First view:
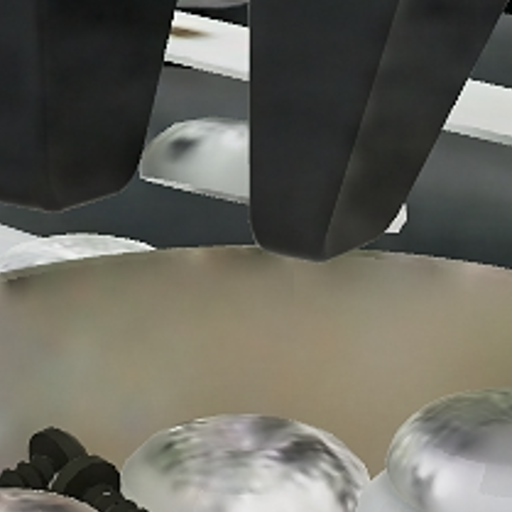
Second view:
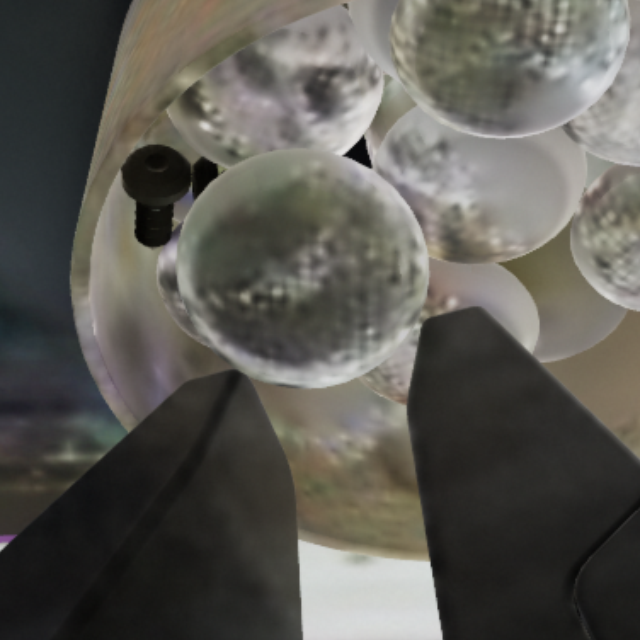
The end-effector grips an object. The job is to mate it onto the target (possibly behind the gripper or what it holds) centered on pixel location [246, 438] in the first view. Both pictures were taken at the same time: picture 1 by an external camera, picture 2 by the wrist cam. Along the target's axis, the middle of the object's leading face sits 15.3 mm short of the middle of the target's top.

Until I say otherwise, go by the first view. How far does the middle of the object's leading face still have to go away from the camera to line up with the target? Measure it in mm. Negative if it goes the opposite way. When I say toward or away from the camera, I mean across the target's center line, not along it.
1.9
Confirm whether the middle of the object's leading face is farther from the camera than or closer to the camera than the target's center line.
Closer
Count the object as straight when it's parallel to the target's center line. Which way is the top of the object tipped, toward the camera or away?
away
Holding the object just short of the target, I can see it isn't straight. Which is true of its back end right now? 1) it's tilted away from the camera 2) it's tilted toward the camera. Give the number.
1
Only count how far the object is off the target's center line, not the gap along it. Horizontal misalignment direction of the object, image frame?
right
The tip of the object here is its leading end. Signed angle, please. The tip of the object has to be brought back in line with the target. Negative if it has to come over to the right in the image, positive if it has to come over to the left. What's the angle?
-11°
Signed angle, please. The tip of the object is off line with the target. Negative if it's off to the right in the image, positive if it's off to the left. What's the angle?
11°
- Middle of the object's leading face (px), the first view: [269, 205]
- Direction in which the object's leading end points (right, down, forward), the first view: [-0.21, 0.98, 0.02]
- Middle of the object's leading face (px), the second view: [302, 265]
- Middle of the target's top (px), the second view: [271, 111]
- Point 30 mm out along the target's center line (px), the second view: [266, 430]
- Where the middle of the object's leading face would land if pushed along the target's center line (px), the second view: [301, 118]
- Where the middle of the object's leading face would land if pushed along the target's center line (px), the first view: [263, 450]
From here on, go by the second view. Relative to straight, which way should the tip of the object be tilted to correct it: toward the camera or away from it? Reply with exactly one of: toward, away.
toward
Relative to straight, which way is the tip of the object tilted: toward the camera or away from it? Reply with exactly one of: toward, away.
away
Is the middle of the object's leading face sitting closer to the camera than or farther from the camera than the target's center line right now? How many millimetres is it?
Farther, 0.6 mm
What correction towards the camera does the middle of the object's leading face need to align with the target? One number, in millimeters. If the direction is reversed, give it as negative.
0.6
